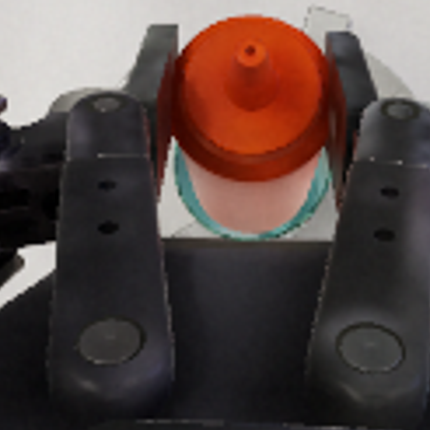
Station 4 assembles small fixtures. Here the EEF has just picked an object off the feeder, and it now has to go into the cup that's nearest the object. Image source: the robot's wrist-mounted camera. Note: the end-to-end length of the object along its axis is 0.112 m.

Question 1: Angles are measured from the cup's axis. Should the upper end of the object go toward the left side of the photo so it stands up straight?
Yes
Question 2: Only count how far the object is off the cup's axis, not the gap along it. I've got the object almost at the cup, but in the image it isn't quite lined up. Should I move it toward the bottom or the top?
top
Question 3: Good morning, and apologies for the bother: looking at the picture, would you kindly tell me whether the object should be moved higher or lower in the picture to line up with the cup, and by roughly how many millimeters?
Higher, by 4.8 mm
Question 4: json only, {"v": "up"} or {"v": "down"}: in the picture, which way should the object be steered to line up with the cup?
{"v": "up"}
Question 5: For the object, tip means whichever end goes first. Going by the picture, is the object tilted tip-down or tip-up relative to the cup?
tip-down
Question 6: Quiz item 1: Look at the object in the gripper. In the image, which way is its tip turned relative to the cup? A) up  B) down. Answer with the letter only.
B
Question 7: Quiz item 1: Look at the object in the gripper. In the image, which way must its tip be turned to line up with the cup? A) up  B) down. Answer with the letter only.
A
